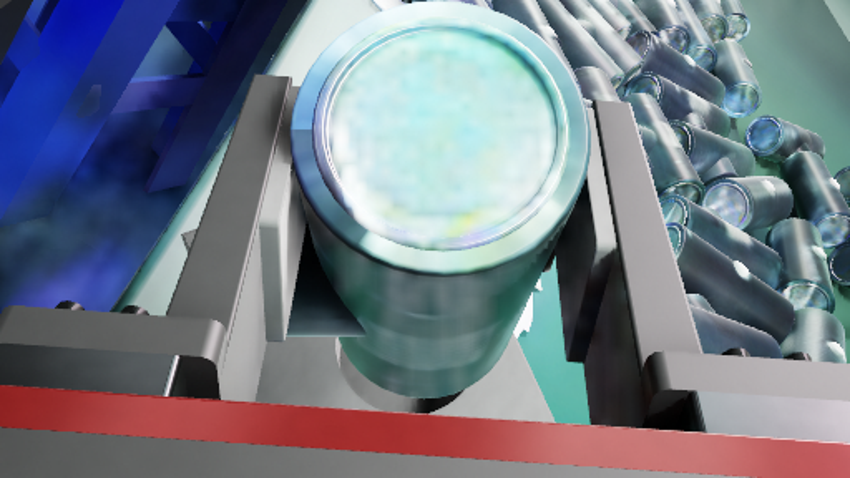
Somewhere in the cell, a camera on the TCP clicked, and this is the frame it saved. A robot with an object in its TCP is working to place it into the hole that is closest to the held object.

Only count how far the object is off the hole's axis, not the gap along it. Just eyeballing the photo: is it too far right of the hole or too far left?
It's too far right.
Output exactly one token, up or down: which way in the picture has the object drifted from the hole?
down
